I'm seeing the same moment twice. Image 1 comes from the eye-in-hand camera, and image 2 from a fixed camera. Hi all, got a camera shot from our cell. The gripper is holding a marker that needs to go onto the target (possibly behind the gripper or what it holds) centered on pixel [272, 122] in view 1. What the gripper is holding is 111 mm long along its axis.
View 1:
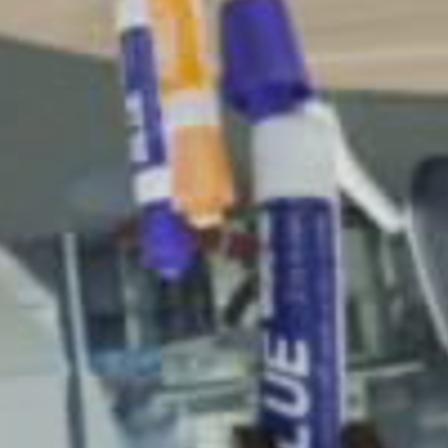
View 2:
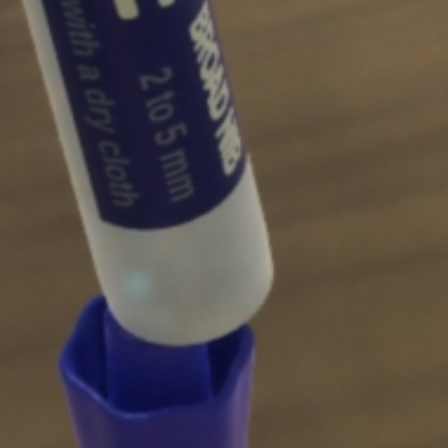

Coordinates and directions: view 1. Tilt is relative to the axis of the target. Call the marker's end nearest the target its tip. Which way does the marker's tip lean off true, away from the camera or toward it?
Away
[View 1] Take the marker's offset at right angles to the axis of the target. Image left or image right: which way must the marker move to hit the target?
Image left
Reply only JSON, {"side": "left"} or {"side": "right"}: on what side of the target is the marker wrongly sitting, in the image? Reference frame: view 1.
{"side": "right"}
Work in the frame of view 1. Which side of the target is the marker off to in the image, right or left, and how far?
Right, 4 mm
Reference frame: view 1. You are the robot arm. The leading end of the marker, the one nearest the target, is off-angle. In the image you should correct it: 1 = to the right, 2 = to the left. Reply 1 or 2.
2
